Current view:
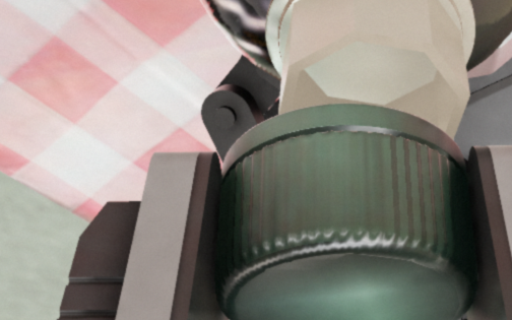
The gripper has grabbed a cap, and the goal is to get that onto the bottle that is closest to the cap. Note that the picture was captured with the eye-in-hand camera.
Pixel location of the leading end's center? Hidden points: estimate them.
[344, 177]

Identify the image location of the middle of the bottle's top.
[372, 109]

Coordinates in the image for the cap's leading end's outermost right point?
[465, 174]

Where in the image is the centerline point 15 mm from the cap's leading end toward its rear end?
[346, 287]

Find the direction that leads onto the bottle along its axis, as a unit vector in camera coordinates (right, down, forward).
[-0.01, -0.69, 0.72]

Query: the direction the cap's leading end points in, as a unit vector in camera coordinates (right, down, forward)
[-0.03, -0.82, 0.57]

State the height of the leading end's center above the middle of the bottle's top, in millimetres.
8 mm

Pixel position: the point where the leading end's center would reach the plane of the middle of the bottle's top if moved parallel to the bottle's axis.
[344, 133]

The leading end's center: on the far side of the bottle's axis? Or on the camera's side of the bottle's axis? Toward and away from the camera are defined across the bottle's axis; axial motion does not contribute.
Far side

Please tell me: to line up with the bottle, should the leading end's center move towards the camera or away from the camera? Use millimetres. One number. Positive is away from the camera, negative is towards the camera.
-4

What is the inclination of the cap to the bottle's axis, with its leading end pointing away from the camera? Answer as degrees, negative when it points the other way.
-11

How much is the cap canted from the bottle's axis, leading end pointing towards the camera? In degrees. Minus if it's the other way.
+11

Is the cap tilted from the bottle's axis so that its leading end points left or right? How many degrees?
Left, 1 degree

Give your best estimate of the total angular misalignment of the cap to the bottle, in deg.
12 degrees
